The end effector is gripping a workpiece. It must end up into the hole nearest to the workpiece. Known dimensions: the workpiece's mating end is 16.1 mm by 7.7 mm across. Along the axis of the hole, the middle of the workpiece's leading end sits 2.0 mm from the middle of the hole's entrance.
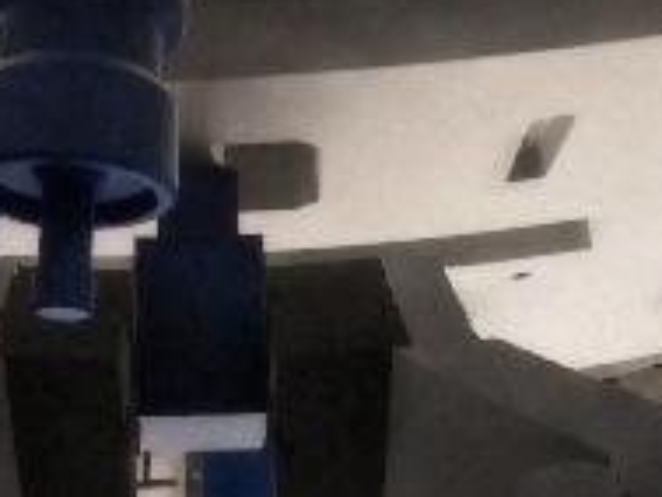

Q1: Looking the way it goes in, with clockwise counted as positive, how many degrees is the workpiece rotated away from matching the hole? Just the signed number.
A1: +5
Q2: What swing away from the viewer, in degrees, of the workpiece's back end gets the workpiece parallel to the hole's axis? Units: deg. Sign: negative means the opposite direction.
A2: 2
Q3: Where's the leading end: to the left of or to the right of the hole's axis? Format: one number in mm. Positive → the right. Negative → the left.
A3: -7
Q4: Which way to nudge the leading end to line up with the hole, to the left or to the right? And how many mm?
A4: Right, 7 mm
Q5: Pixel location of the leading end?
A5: (197, 194)
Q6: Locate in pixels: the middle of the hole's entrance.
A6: (269, 180)
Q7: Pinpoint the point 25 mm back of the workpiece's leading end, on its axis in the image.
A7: (202, 431)
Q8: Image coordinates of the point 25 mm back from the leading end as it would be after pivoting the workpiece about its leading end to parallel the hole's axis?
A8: (200, 432)
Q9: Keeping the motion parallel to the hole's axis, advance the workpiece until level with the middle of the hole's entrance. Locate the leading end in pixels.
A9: (197, 177)
